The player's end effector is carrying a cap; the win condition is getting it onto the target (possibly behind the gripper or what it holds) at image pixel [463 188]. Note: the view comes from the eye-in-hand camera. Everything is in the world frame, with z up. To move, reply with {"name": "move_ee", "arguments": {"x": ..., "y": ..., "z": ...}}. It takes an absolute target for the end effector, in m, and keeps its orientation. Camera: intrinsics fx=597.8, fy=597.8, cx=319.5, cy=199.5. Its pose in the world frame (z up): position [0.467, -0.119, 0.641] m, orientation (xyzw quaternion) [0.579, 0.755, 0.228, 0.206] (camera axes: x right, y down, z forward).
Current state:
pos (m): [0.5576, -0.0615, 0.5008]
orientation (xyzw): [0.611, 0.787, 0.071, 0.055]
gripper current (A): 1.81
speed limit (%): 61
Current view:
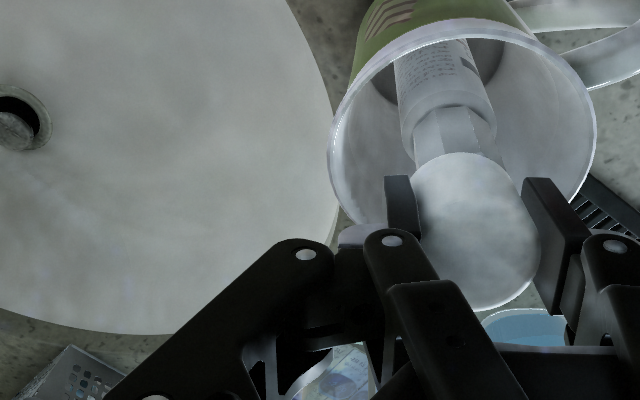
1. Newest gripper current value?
1.81 A
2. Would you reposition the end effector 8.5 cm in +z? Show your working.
Now at [0.5576, -0.0615, 0.5008]
Move by [0.0000, 0.0000, 0.0850]
x: 0.5576 + 0.0000 = 0.5576
y: -0.0615 + 0.0000 = -0.0615
z: 0.5008 + 0.0850 = 0.5858
Answer: {"name": "move_ee", "arguments": {"x": 0.5576, "y": -0.0615, "z": 0.5858}}
